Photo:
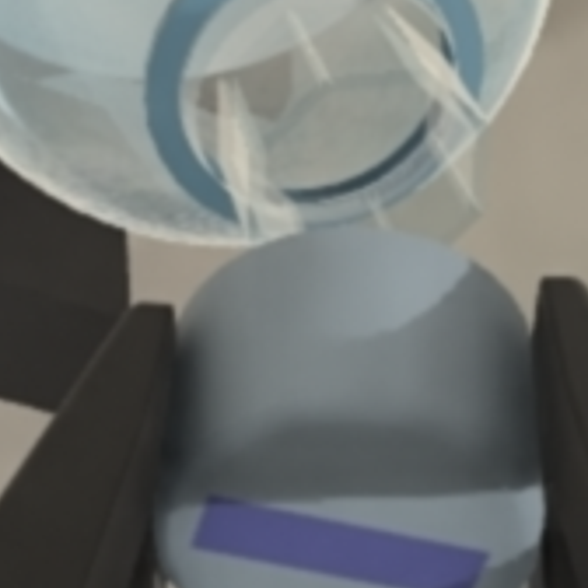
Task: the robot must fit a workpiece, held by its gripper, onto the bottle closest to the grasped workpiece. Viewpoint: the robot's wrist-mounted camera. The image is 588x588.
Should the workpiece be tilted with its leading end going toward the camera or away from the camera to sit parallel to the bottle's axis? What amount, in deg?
Away, 1.4 degrees
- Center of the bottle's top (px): (370, 183)
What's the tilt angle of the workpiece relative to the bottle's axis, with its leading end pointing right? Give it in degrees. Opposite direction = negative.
+16.6
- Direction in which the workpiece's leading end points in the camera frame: [-0.03, -0.55, 0.84]
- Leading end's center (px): (352, 367)
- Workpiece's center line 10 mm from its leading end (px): (350, 464)
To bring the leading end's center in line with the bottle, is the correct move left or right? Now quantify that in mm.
Right, 7.6 mm
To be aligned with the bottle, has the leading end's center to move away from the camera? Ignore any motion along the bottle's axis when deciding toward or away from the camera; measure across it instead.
No
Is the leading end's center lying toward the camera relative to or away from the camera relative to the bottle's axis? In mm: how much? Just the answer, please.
Away, 4.5 mm
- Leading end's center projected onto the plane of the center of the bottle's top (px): (308, 260)
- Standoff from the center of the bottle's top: 15.5 mm
